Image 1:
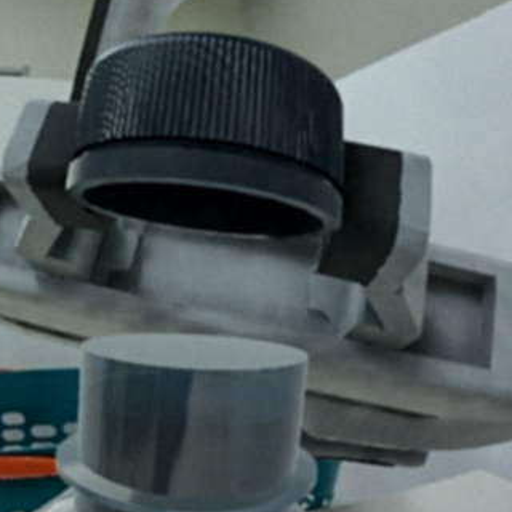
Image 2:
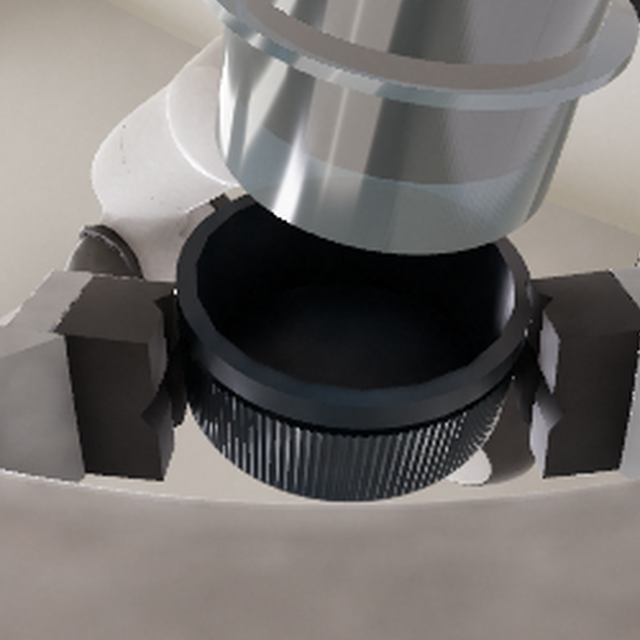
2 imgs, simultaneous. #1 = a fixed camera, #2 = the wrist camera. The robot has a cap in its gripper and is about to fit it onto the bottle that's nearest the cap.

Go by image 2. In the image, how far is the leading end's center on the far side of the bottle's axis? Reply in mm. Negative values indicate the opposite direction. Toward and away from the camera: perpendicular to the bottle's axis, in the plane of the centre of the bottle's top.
1
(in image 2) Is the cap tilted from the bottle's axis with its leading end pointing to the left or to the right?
left
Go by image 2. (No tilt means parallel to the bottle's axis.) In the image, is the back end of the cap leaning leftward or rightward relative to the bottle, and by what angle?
Rightward, 5°
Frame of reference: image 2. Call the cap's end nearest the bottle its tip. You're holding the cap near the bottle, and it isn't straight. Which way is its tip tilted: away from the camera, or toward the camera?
away
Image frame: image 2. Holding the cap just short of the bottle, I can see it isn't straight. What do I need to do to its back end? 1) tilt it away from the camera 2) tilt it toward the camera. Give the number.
1
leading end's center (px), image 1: (202, 214)
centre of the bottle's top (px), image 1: (194, 348)
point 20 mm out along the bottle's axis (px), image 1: (200, 208)
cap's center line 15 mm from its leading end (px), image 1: (213, 115)
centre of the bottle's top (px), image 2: (385, 138)
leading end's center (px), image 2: (356, 272)
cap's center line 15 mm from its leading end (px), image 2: (346, 362)
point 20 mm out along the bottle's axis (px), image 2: (352, 281)
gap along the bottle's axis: 19 mm
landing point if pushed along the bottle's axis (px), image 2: (388, 135)
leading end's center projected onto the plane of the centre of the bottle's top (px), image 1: (196, 348)
